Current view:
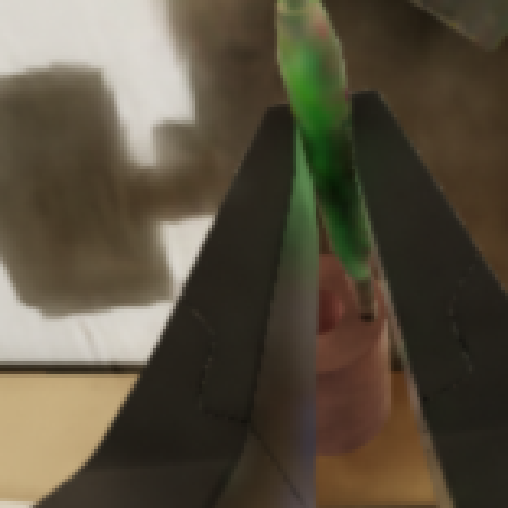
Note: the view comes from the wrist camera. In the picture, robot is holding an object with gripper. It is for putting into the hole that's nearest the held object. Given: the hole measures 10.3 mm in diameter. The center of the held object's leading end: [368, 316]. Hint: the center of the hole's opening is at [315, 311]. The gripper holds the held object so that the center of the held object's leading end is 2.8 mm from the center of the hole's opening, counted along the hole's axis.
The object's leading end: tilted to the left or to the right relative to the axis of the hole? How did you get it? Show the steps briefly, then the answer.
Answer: Leading end at [368, 316]
50 mm back along its center line: [324, 120]
If it were straight, that would be at [353, 121]
The difference has a component of 28.6 px to the left
At about 7.48 px/mm, that's 28.6 / 7.48 = 3.8 mm
Its rear end leans asin(3.8 / 50) = 4° that way, so its leading end points to the right
So: right
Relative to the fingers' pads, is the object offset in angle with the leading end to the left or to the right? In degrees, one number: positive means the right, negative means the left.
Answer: 0
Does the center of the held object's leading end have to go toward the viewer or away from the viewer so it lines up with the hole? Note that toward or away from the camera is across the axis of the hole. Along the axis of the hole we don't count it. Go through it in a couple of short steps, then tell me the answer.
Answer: Leading end at [368, 316], hole at [315, 311]
Gap along the axis ≈ 2.8 mm
Pushed straight in, it lands at [369, 324]
Its miss has a component of 19.3 px toward the viewer
Scale that way ≈ 4.66 px/mm
Offset = 19.3 / 4.66 = 4.1 mm
So: away
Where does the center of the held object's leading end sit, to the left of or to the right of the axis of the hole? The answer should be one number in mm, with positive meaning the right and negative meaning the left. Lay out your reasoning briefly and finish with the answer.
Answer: Leading end at [368, 316], hole at [315, 311]
Gap along the axis ≈ 2.8 mm
Pushed straight in, it lands at [369, 324]
Its miss has a component of 52.2 px to the right
Scale that way ≈ 5.46 px/mm
Offset = 52.2 / 5.46 = 9.6 mm
So: 9.6
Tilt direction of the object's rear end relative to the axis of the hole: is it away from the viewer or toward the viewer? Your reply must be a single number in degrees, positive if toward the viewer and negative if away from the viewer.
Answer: -1
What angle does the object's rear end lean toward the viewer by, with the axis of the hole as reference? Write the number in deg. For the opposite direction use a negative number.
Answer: -1
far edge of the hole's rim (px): [312, 288]
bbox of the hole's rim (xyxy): [287, 288, 342, 335]
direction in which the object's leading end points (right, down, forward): [0.12, 0.55, 0.83]
